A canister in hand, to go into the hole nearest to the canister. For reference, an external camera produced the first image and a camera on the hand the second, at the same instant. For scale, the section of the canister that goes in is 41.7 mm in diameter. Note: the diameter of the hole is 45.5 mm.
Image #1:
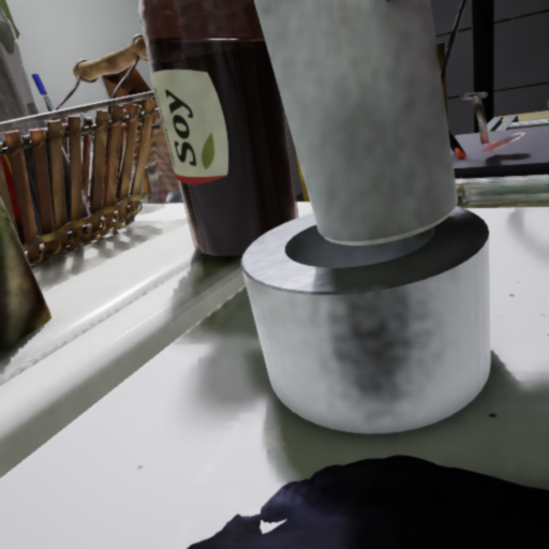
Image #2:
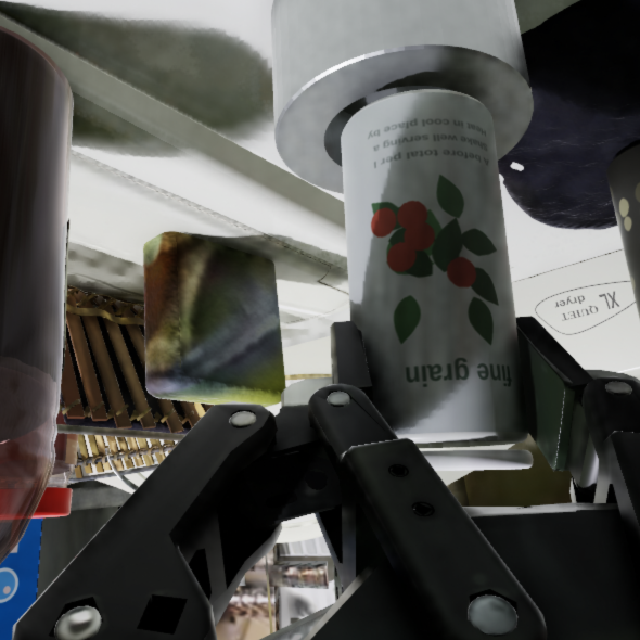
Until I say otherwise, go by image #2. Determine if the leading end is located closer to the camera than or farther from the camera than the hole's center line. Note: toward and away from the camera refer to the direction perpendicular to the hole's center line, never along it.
Closer

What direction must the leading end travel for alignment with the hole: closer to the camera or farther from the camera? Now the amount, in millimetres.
Farther, 9 mm

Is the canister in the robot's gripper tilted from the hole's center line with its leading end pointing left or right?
Right

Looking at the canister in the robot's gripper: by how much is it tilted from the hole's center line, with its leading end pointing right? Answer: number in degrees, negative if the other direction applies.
3

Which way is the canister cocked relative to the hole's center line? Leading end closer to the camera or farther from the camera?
Closer

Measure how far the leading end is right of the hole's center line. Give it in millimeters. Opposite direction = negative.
4
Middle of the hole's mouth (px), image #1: (356,236)
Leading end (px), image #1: (386,219)
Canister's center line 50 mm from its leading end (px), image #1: (348,44)
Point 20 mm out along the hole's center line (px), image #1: (348,173)
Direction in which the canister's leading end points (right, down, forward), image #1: [0.30, 0.87, 0.38]
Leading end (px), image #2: (415,127)
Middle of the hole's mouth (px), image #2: (401,136)
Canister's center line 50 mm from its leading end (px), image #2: (426,302)
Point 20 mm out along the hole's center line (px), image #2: (408,196)
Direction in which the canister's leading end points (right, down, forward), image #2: [-0.02, -0.97, 0.24]
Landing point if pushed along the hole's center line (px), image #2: (414,116)
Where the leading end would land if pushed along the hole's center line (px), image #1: (387,230)

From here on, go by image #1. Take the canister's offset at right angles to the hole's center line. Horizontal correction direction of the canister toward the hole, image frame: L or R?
L

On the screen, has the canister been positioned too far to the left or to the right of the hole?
It has been positioned too far to the right.
